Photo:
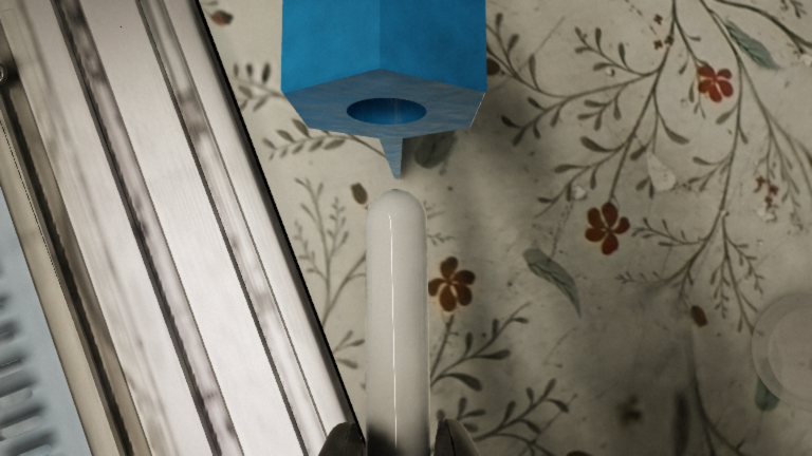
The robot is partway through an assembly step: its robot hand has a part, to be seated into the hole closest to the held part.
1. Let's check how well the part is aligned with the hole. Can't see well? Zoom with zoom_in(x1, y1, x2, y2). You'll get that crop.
zoom_in(200, 20, 600, 420)
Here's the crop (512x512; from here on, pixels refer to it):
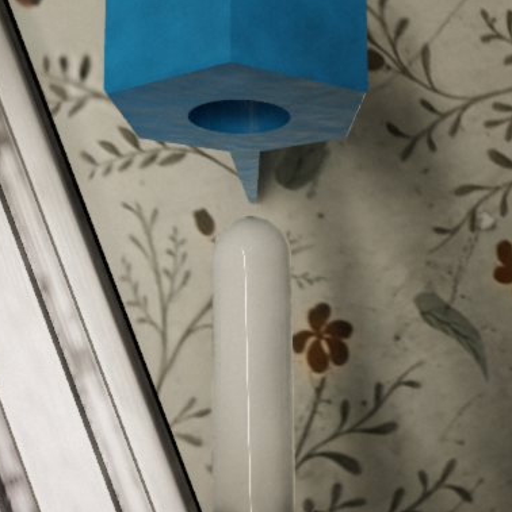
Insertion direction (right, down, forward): [0.00, -1.00, 0.08]
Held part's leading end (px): (251, 216)
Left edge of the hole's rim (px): (188, 117)
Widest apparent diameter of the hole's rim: 103 px
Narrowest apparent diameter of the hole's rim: 34 px
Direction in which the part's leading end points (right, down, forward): [-0.01, -1.00, -0.05]

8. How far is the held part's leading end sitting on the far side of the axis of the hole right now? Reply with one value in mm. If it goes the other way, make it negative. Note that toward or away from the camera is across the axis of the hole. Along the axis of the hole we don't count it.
+1.7

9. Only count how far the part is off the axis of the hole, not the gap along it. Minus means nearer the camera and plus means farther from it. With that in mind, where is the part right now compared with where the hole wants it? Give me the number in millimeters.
+1.7 mm
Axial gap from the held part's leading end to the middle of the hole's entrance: 16.3 mm
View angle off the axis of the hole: 71 degrees
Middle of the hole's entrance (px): (239, 118)

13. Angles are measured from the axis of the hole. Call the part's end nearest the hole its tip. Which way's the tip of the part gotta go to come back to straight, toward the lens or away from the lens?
Away

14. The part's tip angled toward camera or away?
toward
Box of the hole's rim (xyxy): [187, 99, 290, 133]
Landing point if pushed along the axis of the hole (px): (251, 121)

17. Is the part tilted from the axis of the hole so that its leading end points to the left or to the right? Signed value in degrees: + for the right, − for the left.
0
